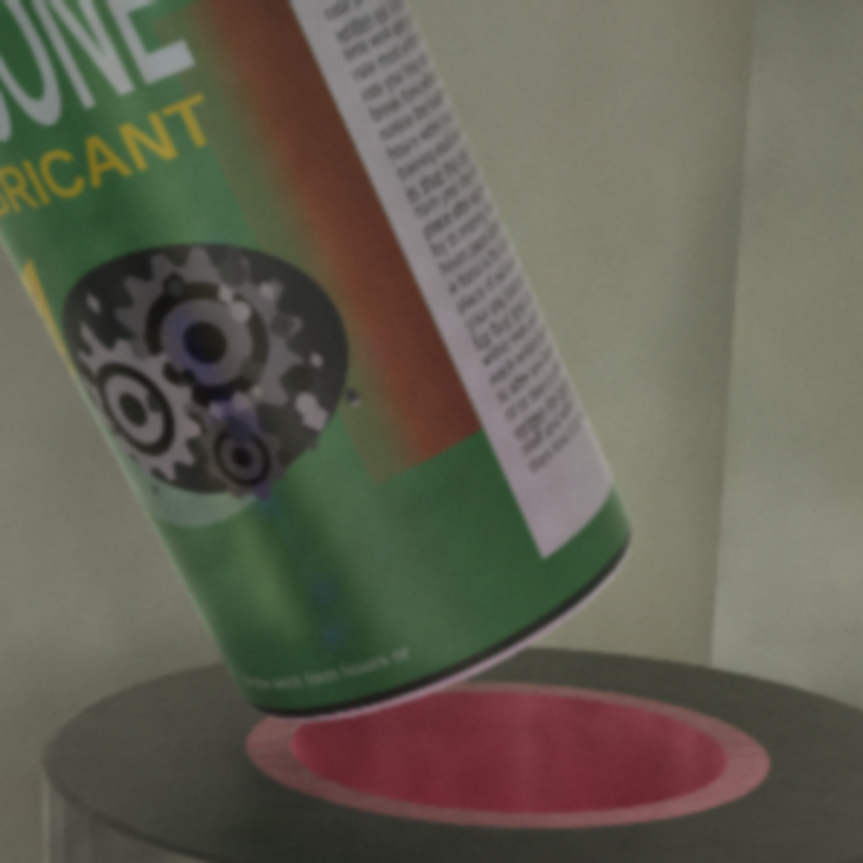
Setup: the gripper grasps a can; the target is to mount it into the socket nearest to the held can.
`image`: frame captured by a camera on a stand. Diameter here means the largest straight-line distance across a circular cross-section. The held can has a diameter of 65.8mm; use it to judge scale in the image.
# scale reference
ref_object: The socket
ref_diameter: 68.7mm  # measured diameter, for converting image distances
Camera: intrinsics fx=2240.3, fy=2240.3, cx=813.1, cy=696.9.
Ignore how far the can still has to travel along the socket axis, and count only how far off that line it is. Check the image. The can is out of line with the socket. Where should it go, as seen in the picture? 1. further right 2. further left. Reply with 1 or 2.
1
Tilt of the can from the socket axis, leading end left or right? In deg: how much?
Right, 25.9°
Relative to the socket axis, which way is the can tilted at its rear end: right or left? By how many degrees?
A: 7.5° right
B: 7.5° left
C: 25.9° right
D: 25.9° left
D
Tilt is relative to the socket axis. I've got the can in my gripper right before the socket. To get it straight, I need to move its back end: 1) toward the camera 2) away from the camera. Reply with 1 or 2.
2
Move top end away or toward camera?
away
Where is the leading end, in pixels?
[444, 618]
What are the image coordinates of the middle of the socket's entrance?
[512, 747]
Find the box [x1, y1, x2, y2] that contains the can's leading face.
[254, 518, 635, 728]
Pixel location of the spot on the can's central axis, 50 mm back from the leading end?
[304, 326]
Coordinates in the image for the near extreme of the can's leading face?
[450, 692]
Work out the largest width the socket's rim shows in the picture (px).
437 px
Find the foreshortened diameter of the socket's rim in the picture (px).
120 px
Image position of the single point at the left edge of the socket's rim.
[291, 739]
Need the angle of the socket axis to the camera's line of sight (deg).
74.0°
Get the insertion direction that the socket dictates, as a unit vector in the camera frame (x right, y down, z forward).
[-0.08, 0.97, 0.25]
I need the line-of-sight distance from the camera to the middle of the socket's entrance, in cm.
36.0 cm
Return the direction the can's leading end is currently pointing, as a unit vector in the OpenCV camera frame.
[0.35, 0.85, 0.40]
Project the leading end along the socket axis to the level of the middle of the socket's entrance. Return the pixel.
[440, 742]
